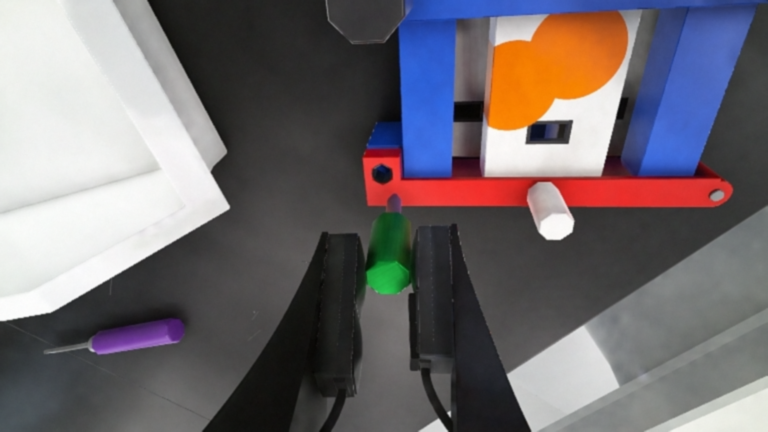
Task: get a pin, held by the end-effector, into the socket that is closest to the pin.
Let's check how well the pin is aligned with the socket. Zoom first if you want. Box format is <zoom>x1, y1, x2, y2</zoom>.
<zoom>360, 140, 460, 240</zoom>
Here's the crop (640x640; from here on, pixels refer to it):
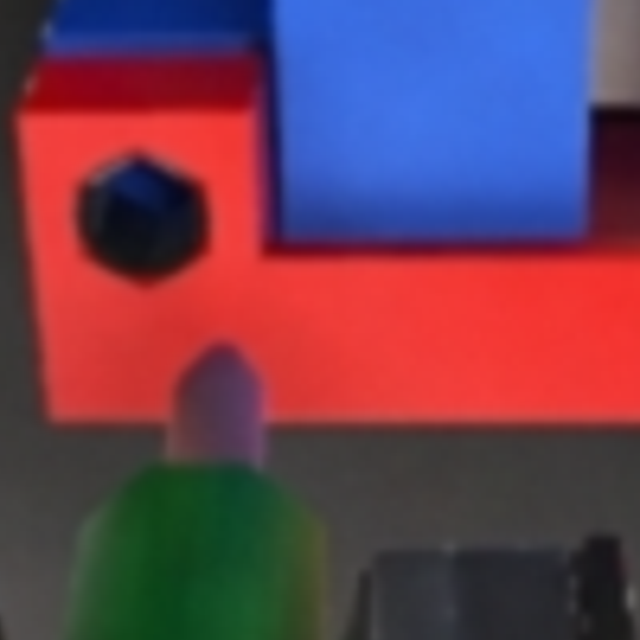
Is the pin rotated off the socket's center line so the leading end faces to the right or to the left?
left
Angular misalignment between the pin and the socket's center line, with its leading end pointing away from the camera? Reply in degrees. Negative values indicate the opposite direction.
1
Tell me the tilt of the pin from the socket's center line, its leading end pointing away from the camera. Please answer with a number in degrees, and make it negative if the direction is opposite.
1
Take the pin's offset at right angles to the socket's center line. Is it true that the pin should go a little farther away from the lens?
No
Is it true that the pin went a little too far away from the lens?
Yes
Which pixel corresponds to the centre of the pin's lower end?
(222, 359)
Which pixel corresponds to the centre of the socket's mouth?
(141, 218)
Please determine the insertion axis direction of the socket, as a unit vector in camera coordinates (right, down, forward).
[0.12, -0.52, 0.84]
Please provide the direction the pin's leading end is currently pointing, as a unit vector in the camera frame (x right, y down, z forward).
[0.06, -0.53, 0.85]
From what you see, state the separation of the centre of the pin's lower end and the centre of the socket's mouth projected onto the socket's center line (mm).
10 mm
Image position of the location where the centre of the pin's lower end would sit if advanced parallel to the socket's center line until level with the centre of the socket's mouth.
(236, 292)
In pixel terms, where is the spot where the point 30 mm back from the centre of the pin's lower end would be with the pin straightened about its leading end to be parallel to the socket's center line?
(168, 617)
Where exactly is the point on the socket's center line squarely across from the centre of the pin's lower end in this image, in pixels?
(123, 283)
